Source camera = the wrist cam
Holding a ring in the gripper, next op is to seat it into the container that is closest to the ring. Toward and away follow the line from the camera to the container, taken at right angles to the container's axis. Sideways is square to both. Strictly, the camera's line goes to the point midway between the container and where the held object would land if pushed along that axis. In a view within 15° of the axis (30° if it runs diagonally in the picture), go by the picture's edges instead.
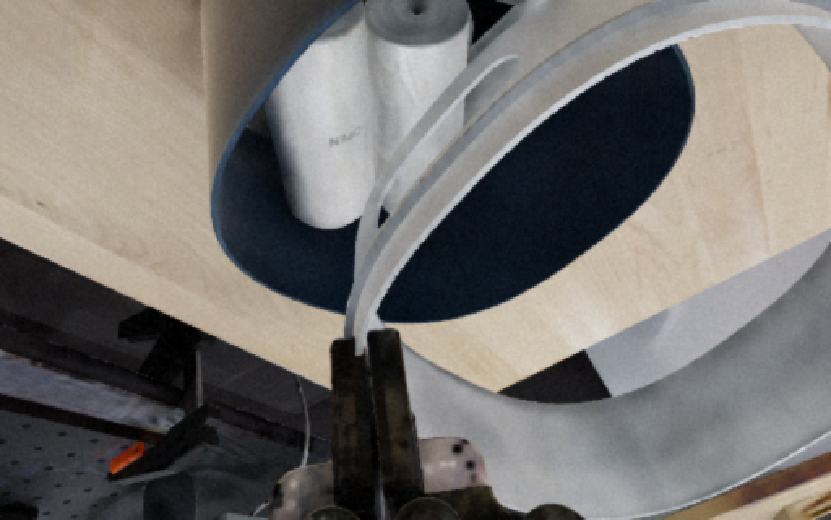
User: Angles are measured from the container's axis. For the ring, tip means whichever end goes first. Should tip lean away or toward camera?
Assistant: toward

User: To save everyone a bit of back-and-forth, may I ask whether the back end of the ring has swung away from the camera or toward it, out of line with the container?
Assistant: Toward

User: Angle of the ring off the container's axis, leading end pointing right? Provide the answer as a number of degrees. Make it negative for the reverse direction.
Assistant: 0.5

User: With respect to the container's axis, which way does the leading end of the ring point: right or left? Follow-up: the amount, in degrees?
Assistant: right, 0.5 degrees

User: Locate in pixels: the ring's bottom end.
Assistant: [608, 237]

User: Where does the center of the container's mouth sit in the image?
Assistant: [462, 186]

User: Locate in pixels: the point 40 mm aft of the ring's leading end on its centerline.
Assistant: [673, 341]

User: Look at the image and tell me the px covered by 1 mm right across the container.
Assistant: 3.4

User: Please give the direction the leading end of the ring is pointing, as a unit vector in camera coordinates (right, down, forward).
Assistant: [-0.11, -0.60, 0.79]

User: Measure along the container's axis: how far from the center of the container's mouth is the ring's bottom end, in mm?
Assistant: 30.6 mm

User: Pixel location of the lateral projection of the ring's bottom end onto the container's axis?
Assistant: [496, 267]

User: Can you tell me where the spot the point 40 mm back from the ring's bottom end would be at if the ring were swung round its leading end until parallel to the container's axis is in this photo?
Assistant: [683, 366]

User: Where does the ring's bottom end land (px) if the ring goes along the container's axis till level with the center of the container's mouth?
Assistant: [564, 160]
